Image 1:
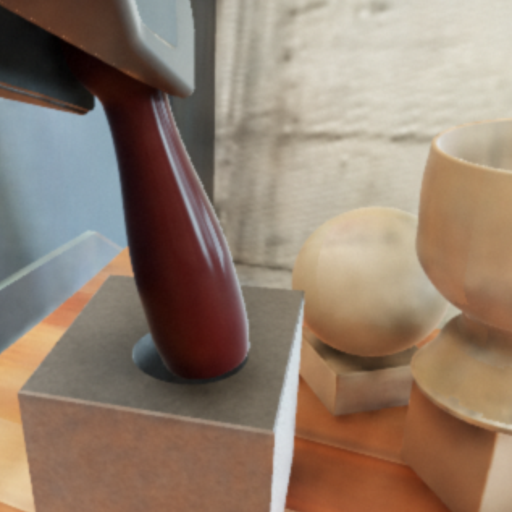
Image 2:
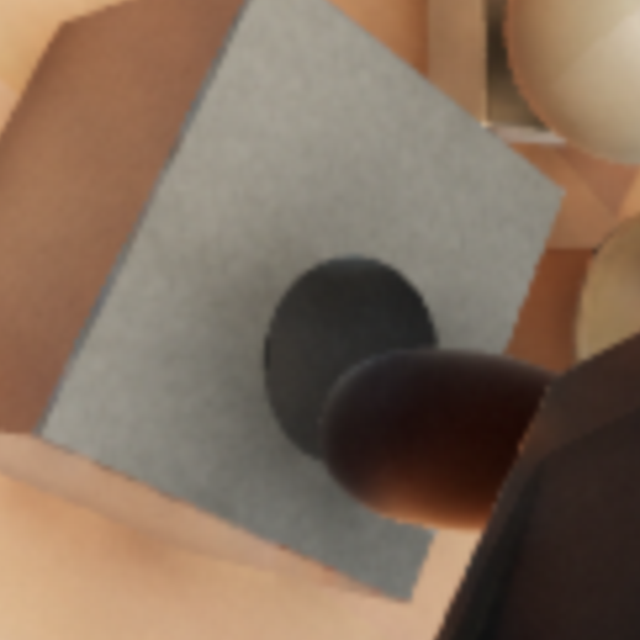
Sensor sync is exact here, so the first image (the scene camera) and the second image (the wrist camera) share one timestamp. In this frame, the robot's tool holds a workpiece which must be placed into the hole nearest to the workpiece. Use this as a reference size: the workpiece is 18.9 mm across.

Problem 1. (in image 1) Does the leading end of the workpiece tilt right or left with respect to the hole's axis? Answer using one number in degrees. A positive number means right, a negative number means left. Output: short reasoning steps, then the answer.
Leading end at [207, 355]
50 mm back along its center line: [138, 115]
If it were straight, that would be at [207, 101]
The difference has a component of 68.4 px left
At about 6.01 px/mm, that's 68.4 / 6.01 = 11.4 mm
Its tail end leans asin(11.4 / 50) = 13° that way, so its leading end points right
Answer: 13

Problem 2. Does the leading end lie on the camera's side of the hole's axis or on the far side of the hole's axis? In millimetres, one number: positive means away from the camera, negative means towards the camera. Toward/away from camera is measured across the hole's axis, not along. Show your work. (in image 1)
Image 1: leading end at [207, 355], hole at [189, 352]
Image 2: leading end at [386, 431], hole at [355, 362]
Let g be the gap along the axis, d the offset away from image 1's camera, and s the offset to the right in image 1
s ≈ 3.6 mm
In image 1 it looks -0.7 mm out along the axis: 0.85 g + 0.52 d - 0.01 s = -0.7
In image 2 it looks 7.8 mm across the axis (down is positive): -0.98 d + 0.2 s = 7.8
Solving: g = 3.6 mm, d = -7.2 mm
Answer: -7.2
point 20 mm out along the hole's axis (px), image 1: [188, 266]
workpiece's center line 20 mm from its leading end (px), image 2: [466, 440]
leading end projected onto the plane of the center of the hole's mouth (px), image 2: [367, 429]
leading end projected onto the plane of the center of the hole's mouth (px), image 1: [206, 371]

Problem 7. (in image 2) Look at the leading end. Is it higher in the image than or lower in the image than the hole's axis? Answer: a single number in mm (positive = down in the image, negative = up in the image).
7.7

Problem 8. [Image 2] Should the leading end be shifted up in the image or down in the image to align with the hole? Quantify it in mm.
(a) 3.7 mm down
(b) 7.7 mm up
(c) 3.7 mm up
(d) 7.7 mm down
b

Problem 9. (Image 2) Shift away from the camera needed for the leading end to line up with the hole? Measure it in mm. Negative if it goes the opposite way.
-2.4

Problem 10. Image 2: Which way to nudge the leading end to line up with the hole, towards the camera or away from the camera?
towards
